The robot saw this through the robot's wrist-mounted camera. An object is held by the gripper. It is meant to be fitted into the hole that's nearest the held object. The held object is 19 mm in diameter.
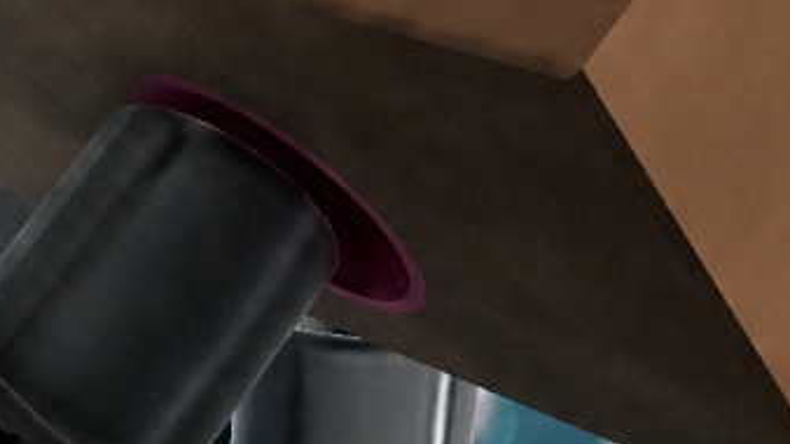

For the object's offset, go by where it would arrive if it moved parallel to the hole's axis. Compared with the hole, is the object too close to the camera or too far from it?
Too far

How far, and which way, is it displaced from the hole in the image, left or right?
3 mm left

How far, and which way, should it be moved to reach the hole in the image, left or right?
3 mm right

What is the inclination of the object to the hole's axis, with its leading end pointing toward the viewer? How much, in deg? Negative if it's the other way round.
-5

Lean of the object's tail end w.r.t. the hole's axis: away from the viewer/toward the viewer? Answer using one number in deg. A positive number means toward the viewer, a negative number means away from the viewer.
5

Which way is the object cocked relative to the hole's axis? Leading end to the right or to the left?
left

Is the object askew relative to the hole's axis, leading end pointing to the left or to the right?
left

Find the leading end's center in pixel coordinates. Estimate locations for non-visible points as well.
(228, 185)

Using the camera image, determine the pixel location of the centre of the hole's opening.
(276, 196)

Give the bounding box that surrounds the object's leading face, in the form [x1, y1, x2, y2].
[116, 93, 343, 274]

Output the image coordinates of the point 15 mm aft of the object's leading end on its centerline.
(105, 351)

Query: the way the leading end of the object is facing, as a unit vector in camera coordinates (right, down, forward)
[0.57, -0.76, 0.33]

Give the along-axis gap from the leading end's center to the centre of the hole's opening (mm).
1

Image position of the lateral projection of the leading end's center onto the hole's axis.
(269, 204)

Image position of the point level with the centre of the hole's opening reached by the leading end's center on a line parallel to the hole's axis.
(234, 177)
